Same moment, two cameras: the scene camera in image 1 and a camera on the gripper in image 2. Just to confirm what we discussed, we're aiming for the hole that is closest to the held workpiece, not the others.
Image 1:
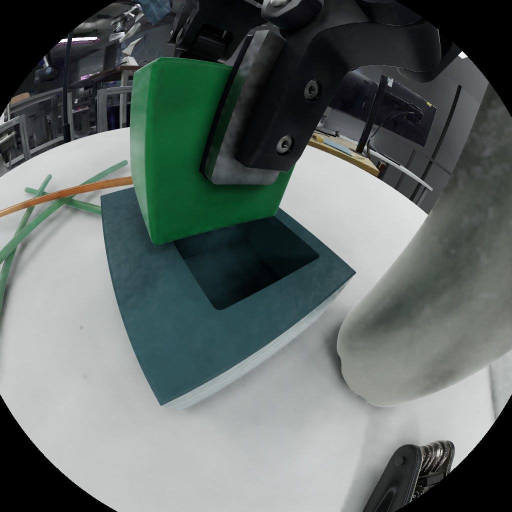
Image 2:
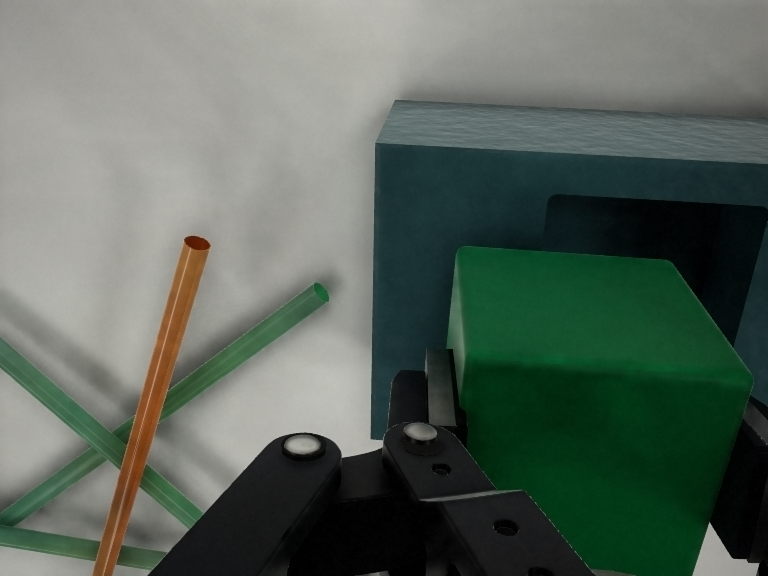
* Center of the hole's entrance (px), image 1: (239, 236)
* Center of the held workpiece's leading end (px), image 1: (196, 194)
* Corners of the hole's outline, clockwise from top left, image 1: (160, 219), (252, 198), (321, 256), (217, 312)
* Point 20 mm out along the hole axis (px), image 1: (248, 193)
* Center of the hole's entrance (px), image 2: (639, 297)
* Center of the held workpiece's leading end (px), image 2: (548, 344)
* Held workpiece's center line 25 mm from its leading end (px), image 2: (565, 404)
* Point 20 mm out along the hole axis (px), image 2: (655, 338)
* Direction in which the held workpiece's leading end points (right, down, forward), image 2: [0.05, -0.44, 0.90]
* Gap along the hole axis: 10.3 mm
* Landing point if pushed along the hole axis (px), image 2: (545, 323)
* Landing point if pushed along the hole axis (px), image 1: (196, 214)
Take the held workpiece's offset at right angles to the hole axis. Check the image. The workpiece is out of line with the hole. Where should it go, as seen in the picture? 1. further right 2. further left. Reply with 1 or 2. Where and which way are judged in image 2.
1
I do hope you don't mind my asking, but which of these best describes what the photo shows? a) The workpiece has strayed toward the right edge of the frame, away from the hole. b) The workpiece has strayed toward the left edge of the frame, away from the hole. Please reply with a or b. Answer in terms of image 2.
b
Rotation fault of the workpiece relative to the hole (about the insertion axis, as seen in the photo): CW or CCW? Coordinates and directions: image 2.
CW
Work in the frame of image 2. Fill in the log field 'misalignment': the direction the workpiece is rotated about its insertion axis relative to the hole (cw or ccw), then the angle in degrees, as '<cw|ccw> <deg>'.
cw 2
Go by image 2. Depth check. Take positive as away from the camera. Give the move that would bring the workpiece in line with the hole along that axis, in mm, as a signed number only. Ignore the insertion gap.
-1.0
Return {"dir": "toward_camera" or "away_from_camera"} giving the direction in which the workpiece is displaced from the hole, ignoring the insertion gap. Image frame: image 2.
{"dir": "away_from_camera"}
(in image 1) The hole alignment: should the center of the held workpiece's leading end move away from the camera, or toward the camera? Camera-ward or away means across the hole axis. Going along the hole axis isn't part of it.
Toward
